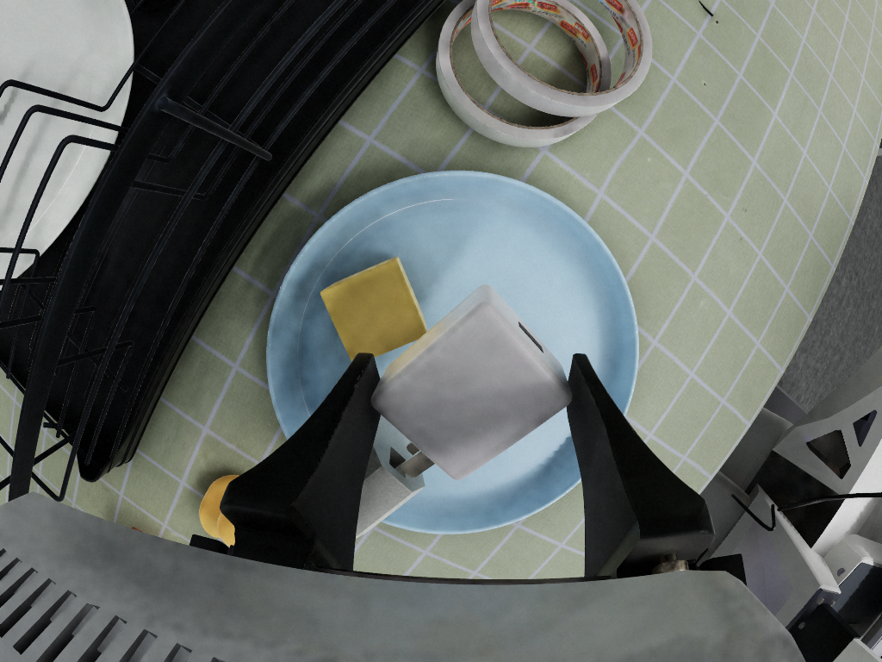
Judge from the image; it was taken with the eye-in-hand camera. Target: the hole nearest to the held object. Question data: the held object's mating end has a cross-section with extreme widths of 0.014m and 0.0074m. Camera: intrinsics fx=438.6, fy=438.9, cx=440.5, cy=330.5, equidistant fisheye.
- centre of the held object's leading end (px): (408, 462)

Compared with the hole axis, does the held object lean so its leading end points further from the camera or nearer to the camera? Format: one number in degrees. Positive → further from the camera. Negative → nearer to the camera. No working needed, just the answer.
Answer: 13

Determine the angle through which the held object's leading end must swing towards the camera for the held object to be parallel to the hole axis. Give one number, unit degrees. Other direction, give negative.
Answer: 13
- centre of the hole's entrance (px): (397, 461)
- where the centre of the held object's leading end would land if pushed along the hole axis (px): (401, 468)
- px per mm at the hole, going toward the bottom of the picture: 2.5

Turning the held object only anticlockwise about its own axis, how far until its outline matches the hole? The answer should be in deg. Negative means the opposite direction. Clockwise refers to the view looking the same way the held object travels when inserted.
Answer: 0

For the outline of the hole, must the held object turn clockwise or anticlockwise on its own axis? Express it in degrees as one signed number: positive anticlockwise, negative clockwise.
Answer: 0
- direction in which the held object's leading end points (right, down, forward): [-0.72, 0.62, 0.31]

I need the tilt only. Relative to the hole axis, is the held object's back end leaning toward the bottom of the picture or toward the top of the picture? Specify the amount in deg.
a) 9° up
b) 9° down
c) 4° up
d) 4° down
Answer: d

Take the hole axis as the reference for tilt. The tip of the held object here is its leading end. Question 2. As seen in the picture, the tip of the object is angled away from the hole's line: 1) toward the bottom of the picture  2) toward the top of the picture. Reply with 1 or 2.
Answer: 2
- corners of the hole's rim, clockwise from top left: (390, 446), (405, 459), (405, 478), (389, 464)

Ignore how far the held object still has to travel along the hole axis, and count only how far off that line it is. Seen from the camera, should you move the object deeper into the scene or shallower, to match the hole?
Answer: Deeper

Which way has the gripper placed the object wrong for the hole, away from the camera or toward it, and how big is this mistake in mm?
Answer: Toward the camera, 2 mm.
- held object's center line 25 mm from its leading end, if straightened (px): (457, 421)
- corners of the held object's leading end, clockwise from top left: (405, 446), (417, 457), (412, 479), (398, 467)
